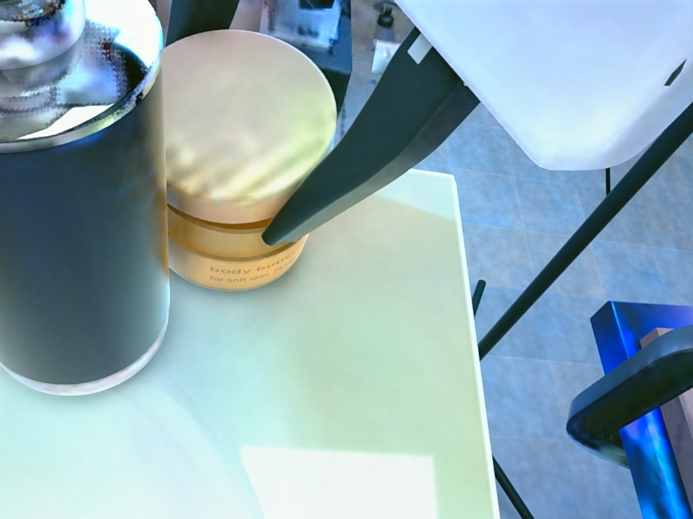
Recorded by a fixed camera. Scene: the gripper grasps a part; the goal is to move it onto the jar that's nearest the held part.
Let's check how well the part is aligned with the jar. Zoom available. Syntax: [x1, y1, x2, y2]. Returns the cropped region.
[100, 0, 430, 330]
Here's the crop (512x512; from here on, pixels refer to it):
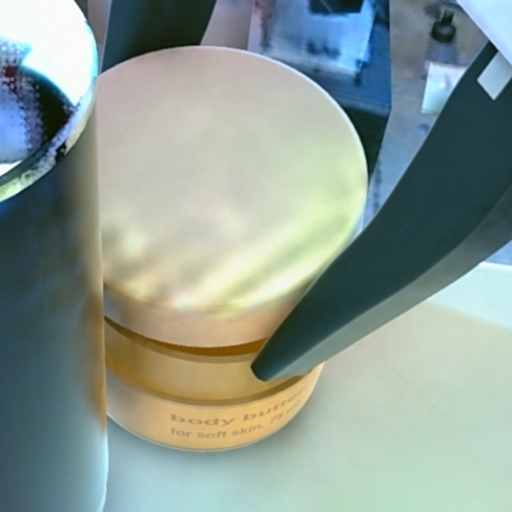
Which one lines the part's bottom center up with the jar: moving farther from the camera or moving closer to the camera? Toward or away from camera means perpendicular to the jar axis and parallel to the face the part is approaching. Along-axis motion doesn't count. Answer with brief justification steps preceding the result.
Bottom at [210, 213], jar at [211, 254]
Gap along the axis ≈ 11.7 mm
Pushed straight on, it lands at [207, 245]
Its miss has a component of 8.2 px farther from the camera
Scale that way ≈ 3.06 px/mm
Offset = 8.2 / 3.06 = 2.7 mm
Answer: Closer
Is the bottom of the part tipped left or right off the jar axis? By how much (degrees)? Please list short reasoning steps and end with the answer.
Bottom at [210, 213]
10 mm back along its center line: [208, 187]
If it were straight, that would be at [213, 182]
The difference has a component of 4.7 px left
At about 4.45 px/mm, that's 4.7 / 4.45 = 1.1 mm
Its upper end leans asin(1.1 / 10) = 6° that way, so its bottom points right
Answer: Right, 6°
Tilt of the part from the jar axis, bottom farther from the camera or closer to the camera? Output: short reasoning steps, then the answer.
Bottom at [210, 213]
10 mm back along its center line: [208, 187]
If it were straight, that would be at [213, 182]
The difference has a component of 4.8 px closer to the camera
At about 3.13 px/mm, that's 4.8 / 3.13 = 1.5 mm
Its upper end leans asin(1.5 / 10) = 9° that way, so its bottom points farther from the camera
Answer: Farther
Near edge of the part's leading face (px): [199, 347]
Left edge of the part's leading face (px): [54, 201]
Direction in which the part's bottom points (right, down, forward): [-0.11, 0.41, 0.90]
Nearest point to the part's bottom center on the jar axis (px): [214, 222]
